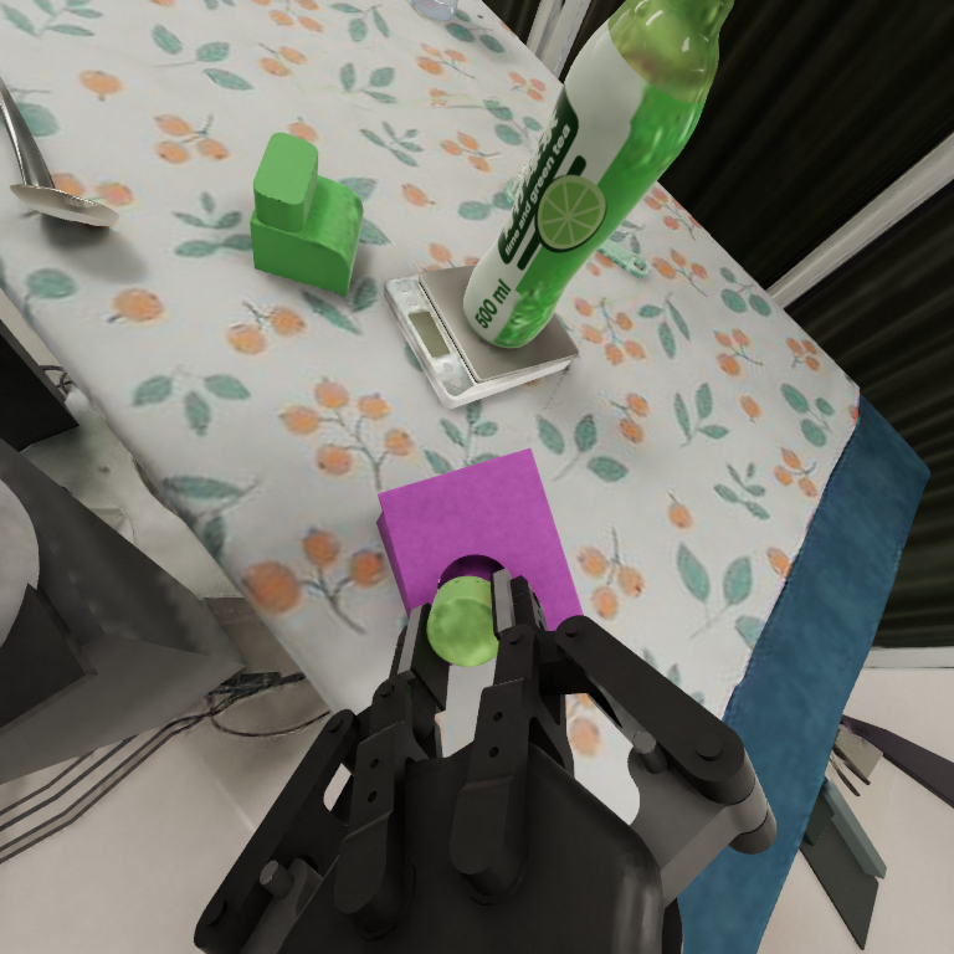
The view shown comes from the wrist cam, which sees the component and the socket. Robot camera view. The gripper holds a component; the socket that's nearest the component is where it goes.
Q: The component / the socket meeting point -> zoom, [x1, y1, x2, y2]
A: [360, 500, 560, 700]
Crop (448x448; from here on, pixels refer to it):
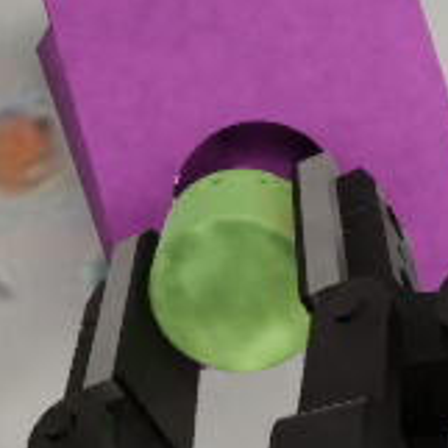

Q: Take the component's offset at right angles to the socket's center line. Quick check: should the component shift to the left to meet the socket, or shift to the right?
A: It should shift to the right.

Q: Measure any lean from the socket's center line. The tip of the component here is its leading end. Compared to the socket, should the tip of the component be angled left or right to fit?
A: Left.

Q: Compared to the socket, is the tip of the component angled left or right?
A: Right.

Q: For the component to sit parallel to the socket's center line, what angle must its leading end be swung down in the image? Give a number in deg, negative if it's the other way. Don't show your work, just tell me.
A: 18

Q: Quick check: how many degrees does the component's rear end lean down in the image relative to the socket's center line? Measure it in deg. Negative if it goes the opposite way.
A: 18

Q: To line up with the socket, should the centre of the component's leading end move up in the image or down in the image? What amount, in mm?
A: 4.2 mm up

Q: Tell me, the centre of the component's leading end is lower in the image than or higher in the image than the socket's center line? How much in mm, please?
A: 4.2 mm lower
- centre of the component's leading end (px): (245, 245)
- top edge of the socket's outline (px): (258, 120)
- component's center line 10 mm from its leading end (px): (240, 275)
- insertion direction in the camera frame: [-0.01, 0.08, 1.00]

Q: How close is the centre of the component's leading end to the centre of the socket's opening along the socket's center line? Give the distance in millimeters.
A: Can't tell exactly from nearly end-on: about 6 to 28 mm. A side view would help.
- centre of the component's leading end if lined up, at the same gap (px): (258, 221)
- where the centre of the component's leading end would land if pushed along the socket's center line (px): (246, 231)
